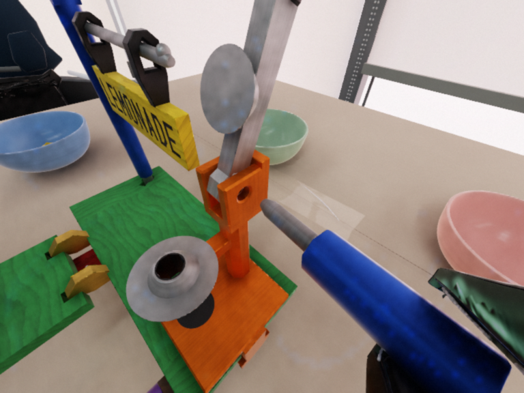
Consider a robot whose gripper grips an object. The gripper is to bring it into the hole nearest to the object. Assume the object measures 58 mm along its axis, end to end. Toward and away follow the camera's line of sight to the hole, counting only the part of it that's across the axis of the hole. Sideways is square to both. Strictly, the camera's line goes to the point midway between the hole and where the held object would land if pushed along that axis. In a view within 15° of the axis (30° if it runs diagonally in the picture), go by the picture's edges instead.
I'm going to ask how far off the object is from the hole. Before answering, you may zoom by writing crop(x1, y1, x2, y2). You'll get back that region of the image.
crop(200, 150, 350, 300)
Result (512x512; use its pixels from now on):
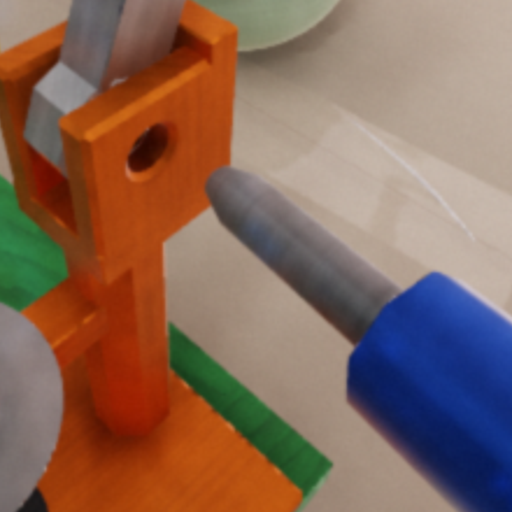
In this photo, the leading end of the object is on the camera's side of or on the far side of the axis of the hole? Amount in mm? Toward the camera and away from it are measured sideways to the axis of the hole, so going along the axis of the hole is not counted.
Camera's side, 5.9 mm
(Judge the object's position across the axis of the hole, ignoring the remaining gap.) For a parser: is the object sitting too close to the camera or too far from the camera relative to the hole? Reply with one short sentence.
It is too close to the camera.
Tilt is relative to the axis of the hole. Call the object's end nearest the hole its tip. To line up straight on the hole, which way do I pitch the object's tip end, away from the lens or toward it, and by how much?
Toward the lens, 15°
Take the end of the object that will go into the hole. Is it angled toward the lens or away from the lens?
Away from the lens
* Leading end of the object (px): (218, 180)
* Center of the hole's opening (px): (152, 151)
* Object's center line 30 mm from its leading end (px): (460, 387)
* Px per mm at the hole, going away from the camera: 4.6
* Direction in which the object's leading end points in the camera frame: [-0.57, -0.47, 0.67]
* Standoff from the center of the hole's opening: 11.9 mm
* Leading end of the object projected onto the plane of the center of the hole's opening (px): (137, 122)
